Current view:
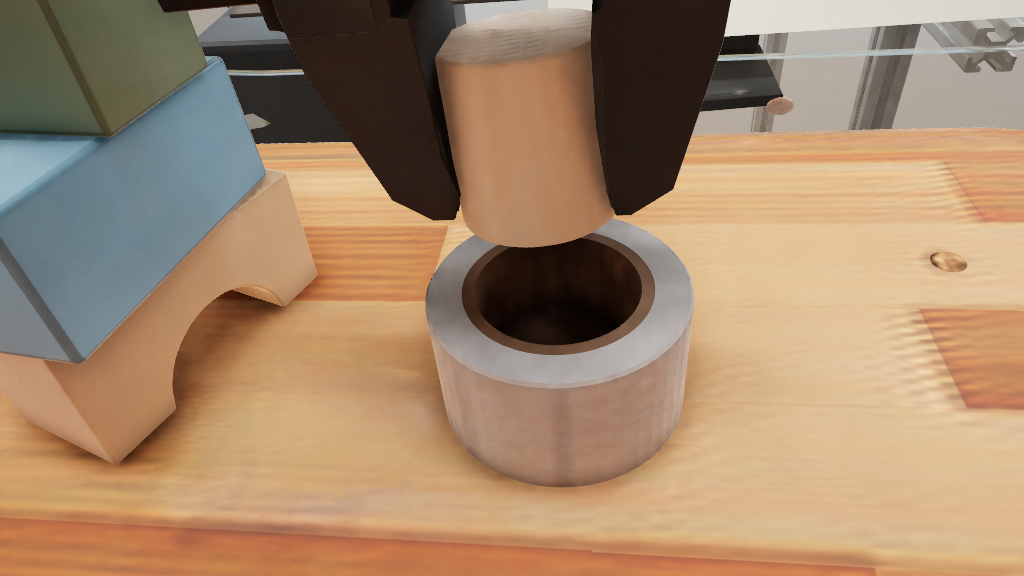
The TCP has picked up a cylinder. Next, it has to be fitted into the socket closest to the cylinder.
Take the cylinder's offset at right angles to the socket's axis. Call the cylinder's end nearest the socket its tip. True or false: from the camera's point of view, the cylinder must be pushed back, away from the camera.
False
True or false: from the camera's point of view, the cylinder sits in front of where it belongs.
False
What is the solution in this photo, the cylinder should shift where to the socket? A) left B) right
B
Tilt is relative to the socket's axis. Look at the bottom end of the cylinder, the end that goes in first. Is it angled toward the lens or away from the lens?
toward
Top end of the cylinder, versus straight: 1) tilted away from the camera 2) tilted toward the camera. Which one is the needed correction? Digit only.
2
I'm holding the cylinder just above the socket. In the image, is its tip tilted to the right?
Yes
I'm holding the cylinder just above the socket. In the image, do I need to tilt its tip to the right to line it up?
No
